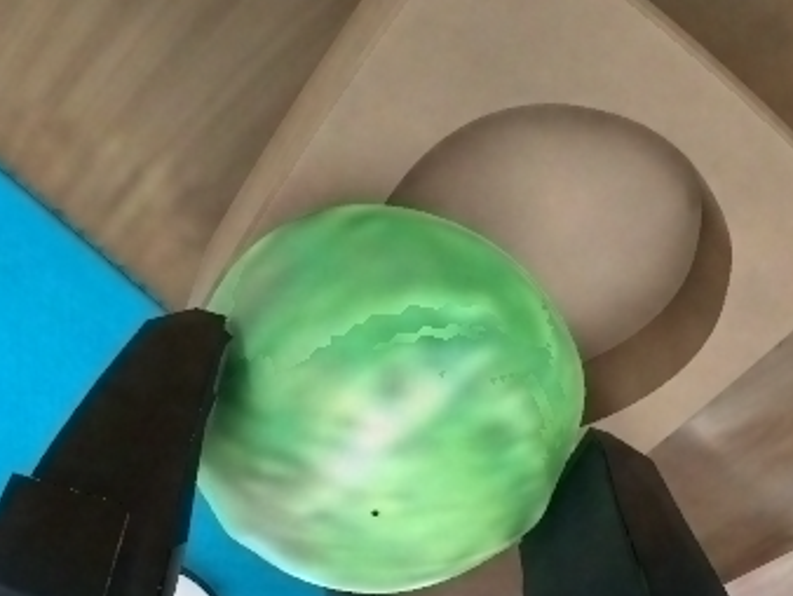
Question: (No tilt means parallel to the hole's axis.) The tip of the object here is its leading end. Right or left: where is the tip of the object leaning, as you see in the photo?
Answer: left

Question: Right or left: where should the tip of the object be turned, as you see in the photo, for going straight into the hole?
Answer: right

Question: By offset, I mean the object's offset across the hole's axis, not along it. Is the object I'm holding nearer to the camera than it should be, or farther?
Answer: It's farther than it should be.

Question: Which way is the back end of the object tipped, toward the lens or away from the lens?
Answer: Toward the lens

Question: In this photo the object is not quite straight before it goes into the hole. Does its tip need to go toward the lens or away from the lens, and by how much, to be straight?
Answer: Toward the lens, 8.9°

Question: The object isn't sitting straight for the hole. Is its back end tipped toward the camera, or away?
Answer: Toward

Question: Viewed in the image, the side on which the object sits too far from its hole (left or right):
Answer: Left

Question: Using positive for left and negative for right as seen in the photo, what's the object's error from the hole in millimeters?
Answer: +28.0 mm

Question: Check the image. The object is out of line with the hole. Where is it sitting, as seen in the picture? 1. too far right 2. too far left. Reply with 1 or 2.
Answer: 2
